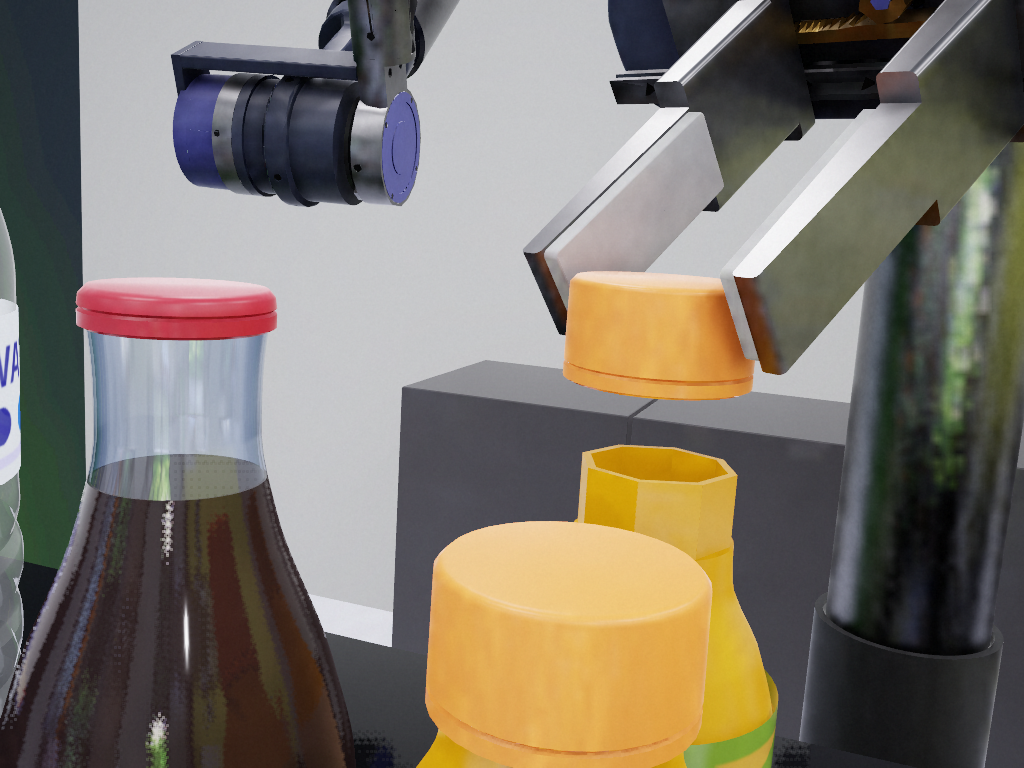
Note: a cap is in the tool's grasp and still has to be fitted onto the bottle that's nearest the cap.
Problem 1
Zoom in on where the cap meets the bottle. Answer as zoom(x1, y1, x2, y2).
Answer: zoom(490, 220, 790, 520)
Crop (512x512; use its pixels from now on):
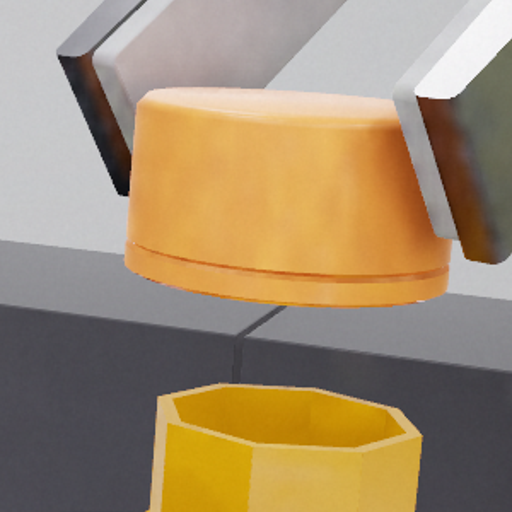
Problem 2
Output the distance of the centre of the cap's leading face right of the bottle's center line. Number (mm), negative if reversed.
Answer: -1.4
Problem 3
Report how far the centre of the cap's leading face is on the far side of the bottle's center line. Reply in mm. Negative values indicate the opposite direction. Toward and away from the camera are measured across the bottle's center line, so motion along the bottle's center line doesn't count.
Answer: 2.8
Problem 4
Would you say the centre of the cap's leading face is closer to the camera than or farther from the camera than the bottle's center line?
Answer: Farther
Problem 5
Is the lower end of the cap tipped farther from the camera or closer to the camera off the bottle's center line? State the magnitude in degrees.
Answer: 0 degrees
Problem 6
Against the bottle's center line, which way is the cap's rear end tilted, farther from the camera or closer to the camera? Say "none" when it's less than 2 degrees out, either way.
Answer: none
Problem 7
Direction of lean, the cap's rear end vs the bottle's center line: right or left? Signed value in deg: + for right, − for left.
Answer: 0
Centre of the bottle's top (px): [286, 415]
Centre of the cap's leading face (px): [283, 277]
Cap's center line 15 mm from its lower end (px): [296, 129]
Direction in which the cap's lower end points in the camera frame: [-0.06, 0.98, 0.18]
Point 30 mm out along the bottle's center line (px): [311, 118]
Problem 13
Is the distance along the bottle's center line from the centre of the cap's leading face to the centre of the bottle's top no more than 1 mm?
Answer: No
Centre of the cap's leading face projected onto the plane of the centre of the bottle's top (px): [272, 407]
